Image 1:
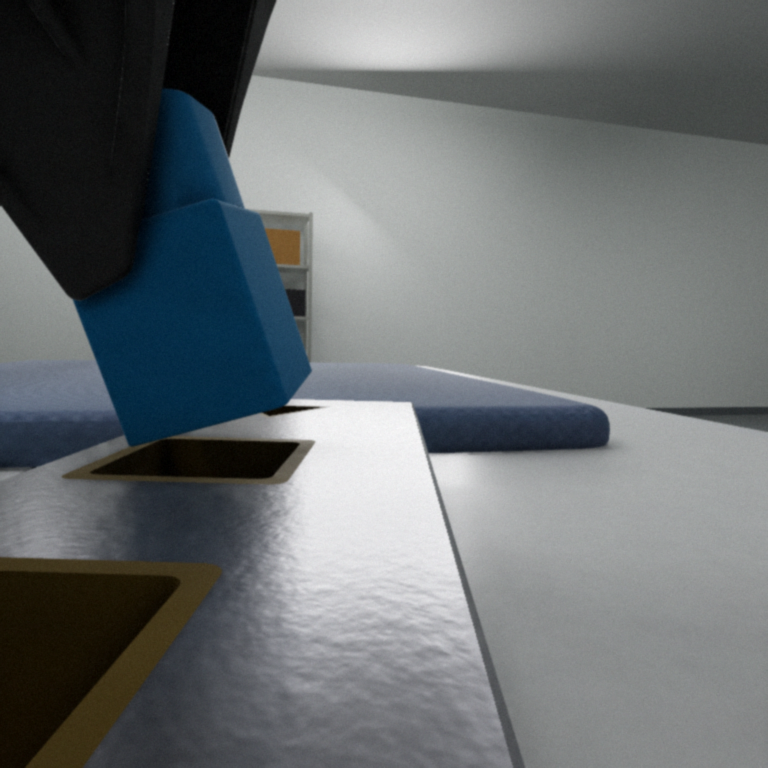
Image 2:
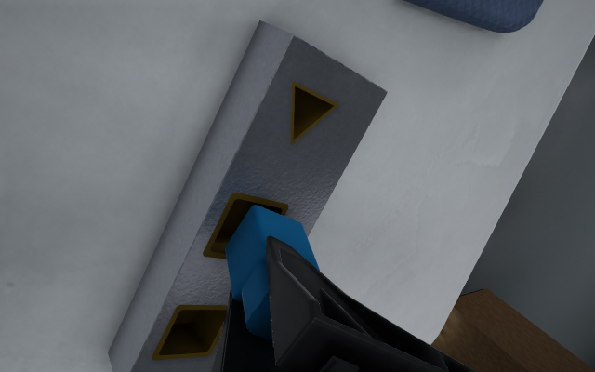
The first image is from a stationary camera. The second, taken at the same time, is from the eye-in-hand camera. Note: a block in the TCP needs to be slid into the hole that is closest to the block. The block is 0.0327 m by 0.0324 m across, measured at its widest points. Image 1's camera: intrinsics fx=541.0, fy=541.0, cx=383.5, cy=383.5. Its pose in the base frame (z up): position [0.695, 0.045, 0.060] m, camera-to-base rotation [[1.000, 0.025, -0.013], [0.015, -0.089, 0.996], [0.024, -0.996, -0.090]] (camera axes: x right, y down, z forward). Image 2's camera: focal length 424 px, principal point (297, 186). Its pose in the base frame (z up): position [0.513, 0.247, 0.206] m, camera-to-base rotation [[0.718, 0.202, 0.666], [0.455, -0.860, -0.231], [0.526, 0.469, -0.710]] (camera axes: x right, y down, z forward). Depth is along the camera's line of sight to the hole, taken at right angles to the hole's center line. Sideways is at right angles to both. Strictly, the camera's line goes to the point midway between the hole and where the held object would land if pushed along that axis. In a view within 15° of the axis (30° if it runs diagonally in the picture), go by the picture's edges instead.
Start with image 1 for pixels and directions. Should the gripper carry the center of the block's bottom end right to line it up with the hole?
no

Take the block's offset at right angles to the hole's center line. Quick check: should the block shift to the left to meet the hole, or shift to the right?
It should shift to the left.

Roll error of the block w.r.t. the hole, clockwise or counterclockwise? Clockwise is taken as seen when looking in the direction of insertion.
clockwise

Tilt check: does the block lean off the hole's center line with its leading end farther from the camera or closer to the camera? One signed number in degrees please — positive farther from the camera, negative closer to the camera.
2

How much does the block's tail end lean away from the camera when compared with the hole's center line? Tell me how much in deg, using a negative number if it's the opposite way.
-2

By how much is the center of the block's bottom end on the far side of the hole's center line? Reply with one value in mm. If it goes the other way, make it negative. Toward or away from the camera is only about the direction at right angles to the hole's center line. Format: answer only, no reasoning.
1.7

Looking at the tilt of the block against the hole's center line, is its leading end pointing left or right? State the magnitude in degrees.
right, 18°

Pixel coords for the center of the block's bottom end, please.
(230, 405)

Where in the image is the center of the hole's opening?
(208, 455)

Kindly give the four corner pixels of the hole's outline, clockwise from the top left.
(84, 474), (163, 438), (301, 442), (270, 479)

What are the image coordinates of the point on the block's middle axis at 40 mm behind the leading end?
(165, 219)

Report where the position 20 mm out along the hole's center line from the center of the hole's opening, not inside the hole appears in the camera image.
(208, 362)

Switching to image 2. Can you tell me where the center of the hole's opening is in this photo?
(247, 229)

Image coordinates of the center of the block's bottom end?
(263, 236)

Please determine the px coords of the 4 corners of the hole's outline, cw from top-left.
(235, 198), (283, 208), (257, 257), (209, 251)

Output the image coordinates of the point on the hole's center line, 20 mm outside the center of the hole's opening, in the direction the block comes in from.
(264, 250)

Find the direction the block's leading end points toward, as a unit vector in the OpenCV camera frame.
[-0.23, -0.50, 0.83]

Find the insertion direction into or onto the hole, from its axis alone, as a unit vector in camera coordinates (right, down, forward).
[-0.53, -0.47, 0.71]

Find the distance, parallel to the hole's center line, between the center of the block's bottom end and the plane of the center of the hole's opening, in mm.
10.6 mm

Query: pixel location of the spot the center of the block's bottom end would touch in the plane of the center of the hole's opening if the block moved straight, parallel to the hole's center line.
(255, 226)

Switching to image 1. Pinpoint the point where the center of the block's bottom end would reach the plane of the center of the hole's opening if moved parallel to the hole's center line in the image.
(231, 453)

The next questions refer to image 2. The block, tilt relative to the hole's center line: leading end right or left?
right
